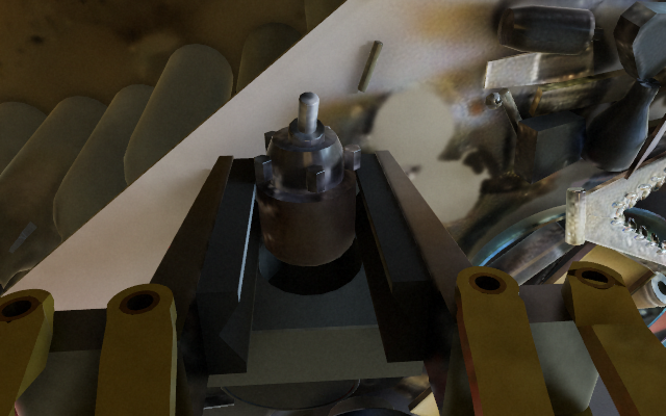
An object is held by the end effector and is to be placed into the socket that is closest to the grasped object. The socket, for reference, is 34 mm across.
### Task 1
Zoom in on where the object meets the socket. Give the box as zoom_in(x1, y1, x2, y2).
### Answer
zoom_in(200, 10, 580, 390)
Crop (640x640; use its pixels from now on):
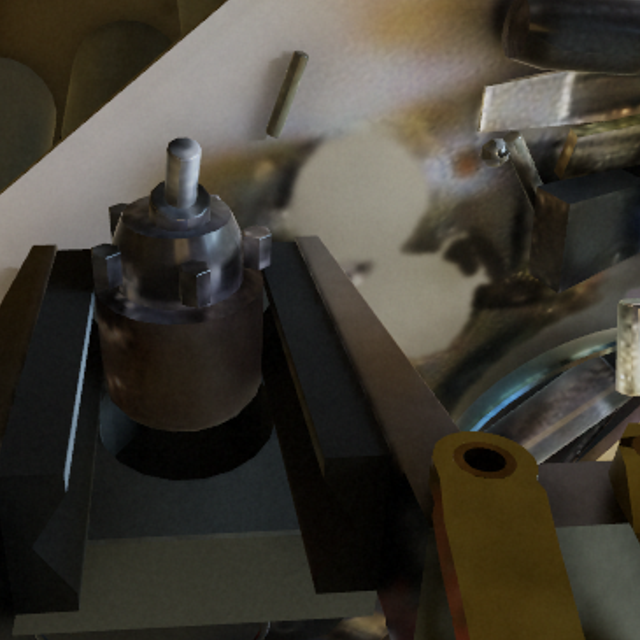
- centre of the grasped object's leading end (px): [183, 386]
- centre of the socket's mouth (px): [186, 412]
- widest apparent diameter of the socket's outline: 179 px
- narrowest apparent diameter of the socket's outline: 124 px
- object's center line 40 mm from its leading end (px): [175, 186]
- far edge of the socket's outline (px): [183, 355]
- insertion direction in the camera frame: [0.01, 0.79, 0.62]
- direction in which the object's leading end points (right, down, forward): [0.01, 0.83, 0.55]
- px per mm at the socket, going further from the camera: 3.6
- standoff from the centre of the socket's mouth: 6.8 mm
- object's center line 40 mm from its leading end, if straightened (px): [174, 195]
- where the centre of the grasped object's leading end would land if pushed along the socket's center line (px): [185, 412]
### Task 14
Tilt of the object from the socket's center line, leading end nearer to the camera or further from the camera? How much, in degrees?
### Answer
nearer, 4°
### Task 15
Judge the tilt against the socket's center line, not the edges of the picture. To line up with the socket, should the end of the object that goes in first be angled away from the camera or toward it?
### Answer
away
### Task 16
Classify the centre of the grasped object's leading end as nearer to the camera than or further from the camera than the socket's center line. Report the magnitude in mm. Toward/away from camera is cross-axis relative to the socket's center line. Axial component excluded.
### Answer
further, 0.1 mm
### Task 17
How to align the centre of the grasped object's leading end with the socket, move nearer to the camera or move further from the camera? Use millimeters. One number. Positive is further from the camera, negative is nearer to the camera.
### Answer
-0.1
